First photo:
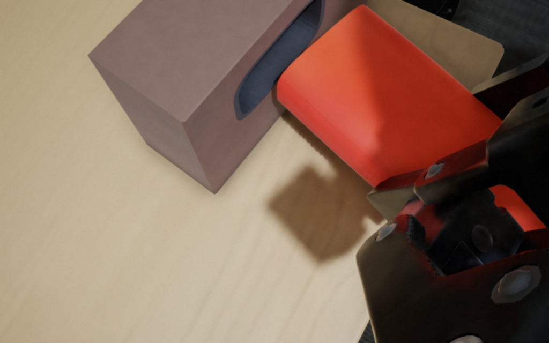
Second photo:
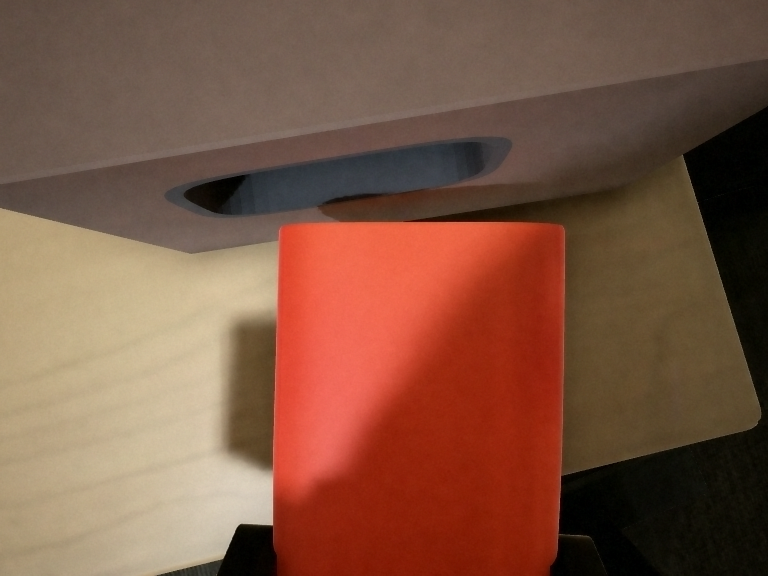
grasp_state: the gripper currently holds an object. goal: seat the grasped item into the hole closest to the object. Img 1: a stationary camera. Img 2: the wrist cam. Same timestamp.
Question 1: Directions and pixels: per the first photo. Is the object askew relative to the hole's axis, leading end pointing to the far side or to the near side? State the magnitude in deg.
Far side, 4°

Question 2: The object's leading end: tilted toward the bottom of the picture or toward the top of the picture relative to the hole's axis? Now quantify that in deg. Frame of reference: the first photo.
Up, 8°

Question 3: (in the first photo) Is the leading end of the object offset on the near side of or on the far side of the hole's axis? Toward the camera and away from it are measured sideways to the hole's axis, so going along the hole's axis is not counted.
Far side
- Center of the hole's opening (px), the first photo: [281, 56]
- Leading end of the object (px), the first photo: [320, 52]
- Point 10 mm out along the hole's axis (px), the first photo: [307, 72]
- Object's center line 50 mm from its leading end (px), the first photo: [439, 154]
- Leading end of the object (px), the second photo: [418, 230]
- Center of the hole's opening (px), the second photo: [342, 183]
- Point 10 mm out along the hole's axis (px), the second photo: [351, 250]
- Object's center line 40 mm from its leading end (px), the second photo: [414, 498]
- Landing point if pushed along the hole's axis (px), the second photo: [411, 178]
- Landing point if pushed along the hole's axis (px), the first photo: [300, 40]
